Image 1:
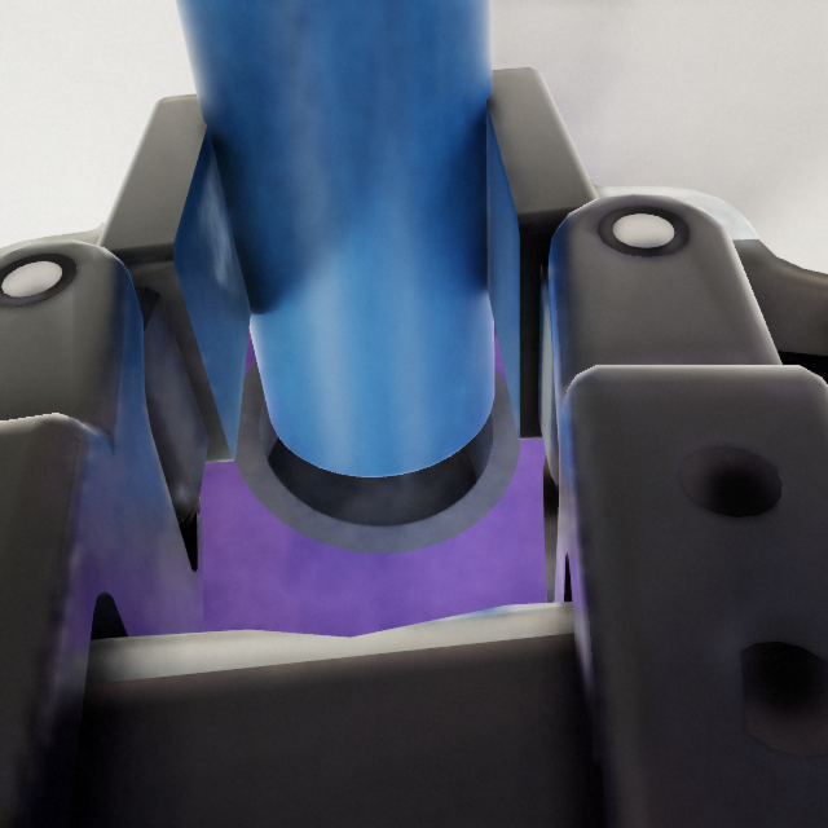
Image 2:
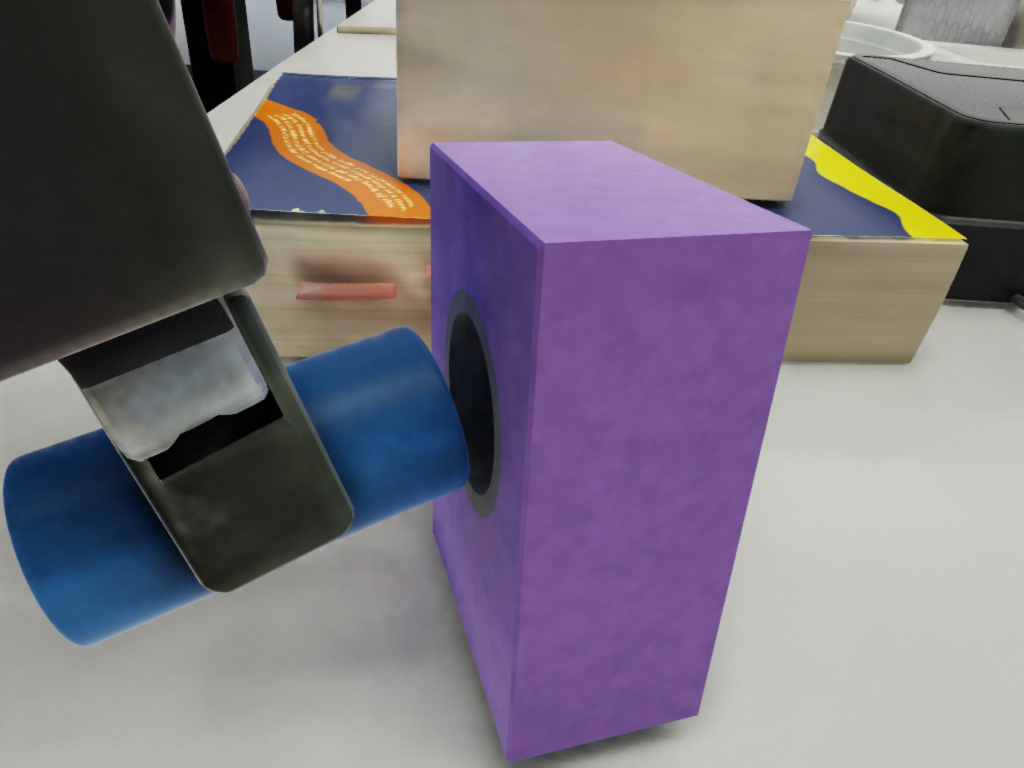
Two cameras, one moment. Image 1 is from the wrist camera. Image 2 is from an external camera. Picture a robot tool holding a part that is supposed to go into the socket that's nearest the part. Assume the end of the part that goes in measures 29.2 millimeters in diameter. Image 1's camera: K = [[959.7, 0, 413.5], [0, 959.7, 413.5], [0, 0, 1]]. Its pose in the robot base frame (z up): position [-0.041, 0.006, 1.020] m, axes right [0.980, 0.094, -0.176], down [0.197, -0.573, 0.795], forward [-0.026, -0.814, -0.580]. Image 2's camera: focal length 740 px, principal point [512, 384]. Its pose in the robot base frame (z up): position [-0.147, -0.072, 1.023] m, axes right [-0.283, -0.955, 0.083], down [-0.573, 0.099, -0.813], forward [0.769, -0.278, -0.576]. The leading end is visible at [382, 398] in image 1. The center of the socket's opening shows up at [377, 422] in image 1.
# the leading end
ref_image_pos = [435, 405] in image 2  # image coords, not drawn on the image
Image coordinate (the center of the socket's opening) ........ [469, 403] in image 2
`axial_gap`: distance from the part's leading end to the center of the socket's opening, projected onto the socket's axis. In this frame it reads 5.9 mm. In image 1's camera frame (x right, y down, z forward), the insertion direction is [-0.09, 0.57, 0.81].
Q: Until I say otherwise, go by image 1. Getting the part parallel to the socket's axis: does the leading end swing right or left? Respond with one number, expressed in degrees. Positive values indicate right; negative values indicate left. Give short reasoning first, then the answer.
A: Leading end at [382, 398]
50 mm back along its center line: [336, 5]
If it were straight, that would be at [420, 61]
The difference has a component of 92.8 px left
At about 11.08 px/mm, that's 92.8 / 11.08 = 8.4 mm
Its tail end leans asin(8.4 / 50) = 10° that way, so its leading end points right
So: -10
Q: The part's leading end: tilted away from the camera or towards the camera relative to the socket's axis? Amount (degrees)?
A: Towards, 11 deg
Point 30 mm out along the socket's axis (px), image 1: [394, 267]
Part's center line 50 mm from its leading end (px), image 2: [125, 523]
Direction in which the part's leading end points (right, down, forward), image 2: [0.89, -0.34, 0.32]
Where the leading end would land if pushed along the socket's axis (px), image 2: [469, 401]
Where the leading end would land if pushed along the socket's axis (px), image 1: [379, 424]
